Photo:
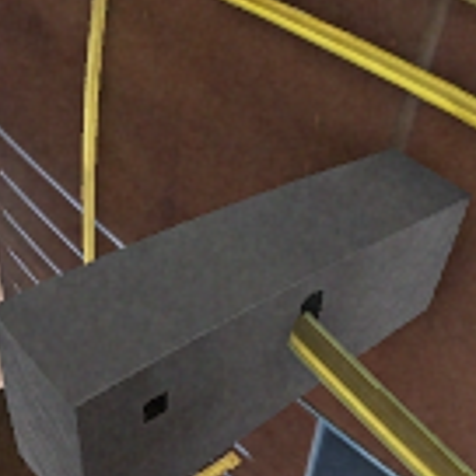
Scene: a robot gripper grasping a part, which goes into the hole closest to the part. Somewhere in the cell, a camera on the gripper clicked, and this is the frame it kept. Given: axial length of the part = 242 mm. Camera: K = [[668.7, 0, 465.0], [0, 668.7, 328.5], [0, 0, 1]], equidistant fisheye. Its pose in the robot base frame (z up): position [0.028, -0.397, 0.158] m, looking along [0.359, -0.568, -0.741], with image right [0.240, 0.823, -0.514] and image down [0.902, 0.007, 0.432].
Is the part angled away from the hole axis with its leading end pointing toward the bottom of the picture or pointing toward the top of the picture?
up

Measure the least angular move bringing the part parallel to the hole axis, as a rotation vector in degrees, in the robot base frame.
[-5, 4, 4]

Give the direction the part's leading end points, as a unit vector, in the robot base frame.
[-0.66, -0.75, -0.11]

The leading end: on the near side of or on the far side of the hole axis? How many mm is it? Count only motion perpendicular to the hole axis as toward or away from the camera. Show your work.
Leading end at (298, 330), hole at (309, 315)
Gap along the axis ≈ 1.3 mm
Pushed straight in, it lands at (294, 326)
Its miss has a component of 5.1 px to the near side
Scale that way ≈ 1.94 px/mm
Offset = 5.1 / 1.94 = 2.6 mm
So: 2.6 mm to the near side

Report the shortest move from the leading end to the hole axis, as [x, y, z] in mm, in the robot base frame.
[-0.6, 0.4, -4.8]

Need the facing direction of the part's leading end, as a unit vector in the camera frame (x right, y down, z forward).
[-0.72, -0.64, 0.27]

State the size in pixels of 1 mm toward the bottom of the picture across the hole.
4.5

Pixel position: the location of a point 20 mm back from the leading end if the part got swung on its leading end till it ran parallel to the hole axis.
(367, 382)
